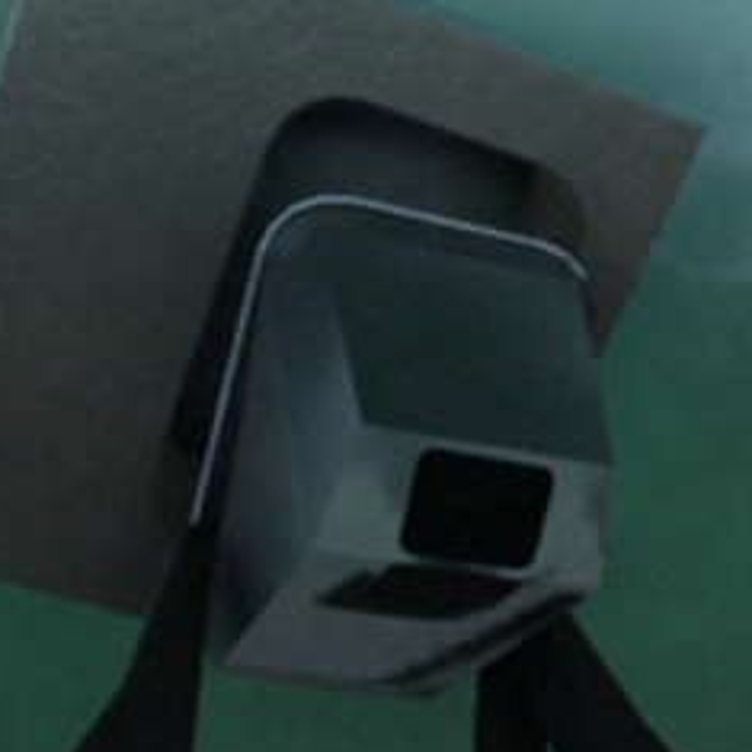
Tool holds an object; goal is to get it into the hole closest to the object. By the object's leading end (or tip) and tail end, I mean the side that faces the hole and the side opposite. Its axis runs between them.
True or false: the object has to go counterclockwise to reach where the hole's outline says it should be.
False.
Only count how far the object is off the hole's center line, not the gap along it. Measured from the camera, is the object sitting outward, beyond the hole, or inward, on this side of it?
Outward
